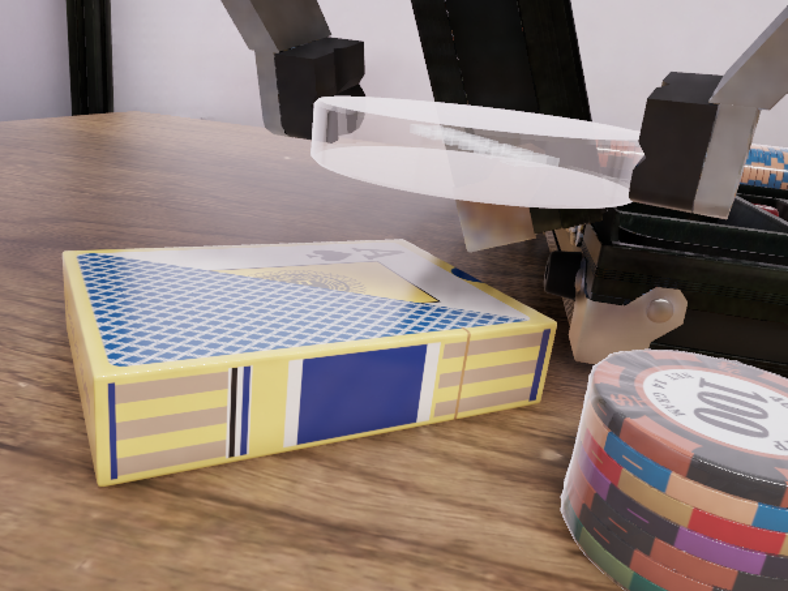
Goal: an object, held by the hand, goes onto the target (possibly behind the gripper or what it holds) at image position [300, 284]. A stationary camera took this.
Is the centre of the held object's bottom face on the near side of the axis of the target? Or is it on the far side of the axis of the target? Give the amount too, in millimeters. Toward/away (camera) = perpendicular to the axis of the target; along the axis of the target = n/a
near side, 10.1 mm
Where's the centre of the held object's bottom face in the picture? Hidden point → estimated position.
(470, 171)
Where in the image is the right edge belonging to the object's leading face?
(630, 188)
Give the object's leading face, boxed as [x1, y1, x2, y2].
[311, 145, 639, 209]
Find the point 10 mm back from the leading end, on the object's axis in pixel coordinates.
(479, 117)
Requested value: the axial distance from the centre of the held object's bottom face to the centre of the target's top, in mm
29.6 mm
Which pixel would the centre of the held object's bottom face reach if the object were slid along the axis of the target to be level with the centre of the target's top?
(449, 316)
